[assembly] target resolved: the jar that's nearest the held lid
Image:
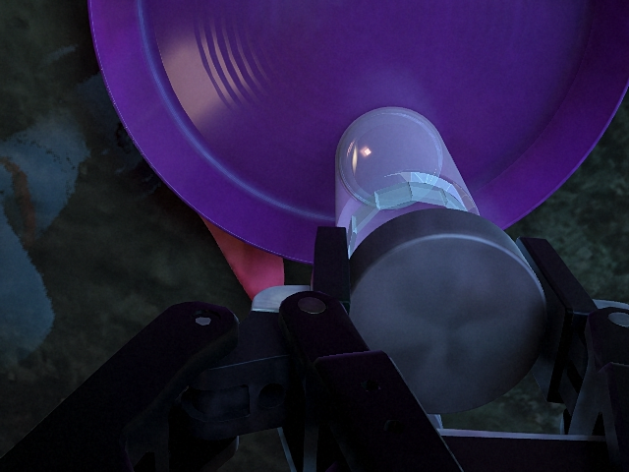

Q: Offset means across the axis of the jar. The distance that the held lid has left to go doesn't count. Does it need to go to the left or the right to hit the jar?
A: left
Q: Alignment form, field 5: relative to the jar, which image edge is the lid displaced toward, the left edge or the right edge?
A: Right edge
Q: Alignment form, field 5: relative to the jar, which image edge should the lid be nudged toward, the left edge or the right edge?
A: Left edge
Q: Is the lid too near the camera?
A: Yes
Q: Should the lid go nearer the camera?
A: No
